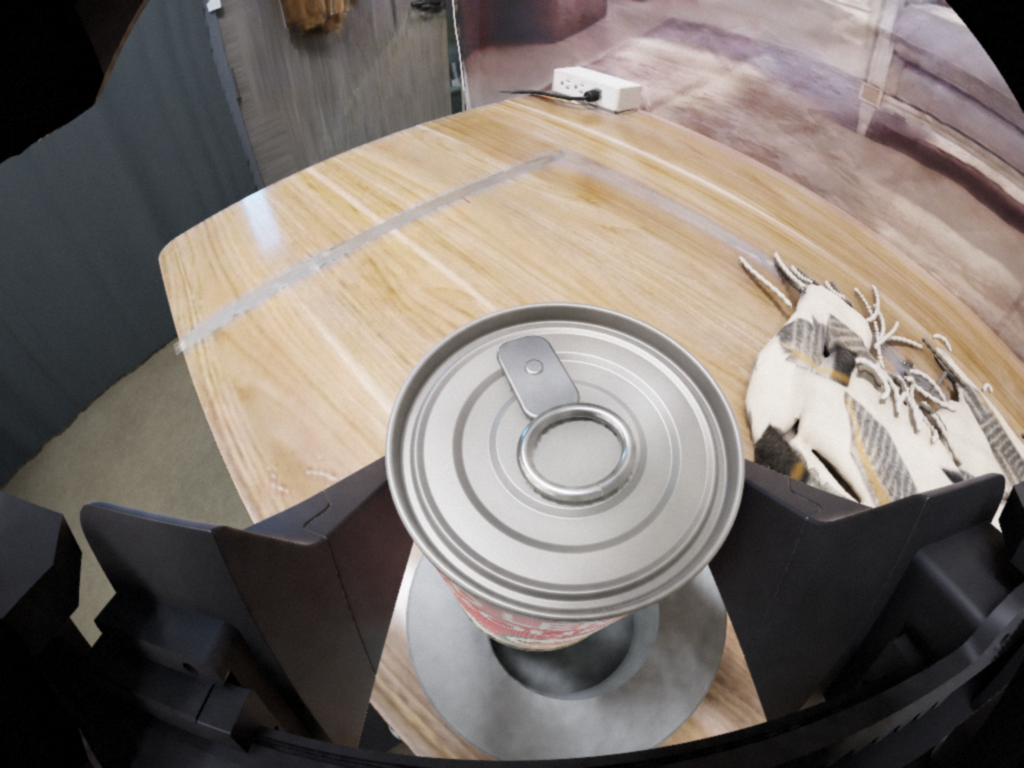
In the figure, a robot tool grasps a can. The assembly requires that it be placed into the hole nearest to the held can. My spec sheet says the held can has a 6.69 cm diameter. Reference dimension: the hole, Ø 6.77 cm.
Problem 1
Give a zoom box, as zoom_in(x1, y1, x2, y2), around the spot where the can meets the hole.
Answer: zoom_in(300, 370, 680, 750)
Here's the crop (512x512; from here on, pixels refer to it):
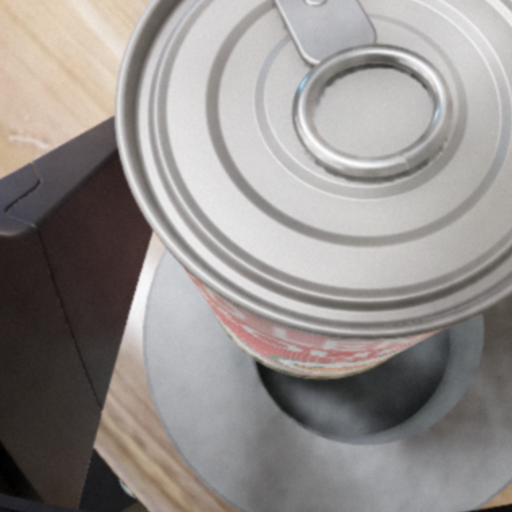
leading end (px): (321, 263)
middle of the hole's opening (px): (369, 329)
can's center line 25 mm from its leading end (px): (327, 240)
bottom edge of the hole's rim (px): (373, 445)
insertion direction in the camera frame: [-0.01, 0.59, 0.81]
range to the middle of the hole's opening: 17.5 cm
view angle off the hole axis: 10°
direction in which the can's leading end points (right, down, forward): [0.00, 0.61, 0.80]
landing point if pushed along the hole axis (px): (320, 266)
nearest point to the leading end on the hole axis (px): (371, 328)
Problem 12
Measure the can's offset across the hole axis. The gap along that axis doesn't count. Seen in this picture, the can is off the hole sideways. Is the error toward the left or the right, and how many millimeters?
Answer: Toward the left, 13 mm
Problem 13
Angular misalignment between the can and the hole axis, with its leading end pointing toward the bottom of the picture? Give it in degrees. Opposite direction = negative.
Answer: 1
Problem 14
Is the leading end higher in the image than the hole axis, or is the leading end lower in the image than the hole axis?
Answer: higher
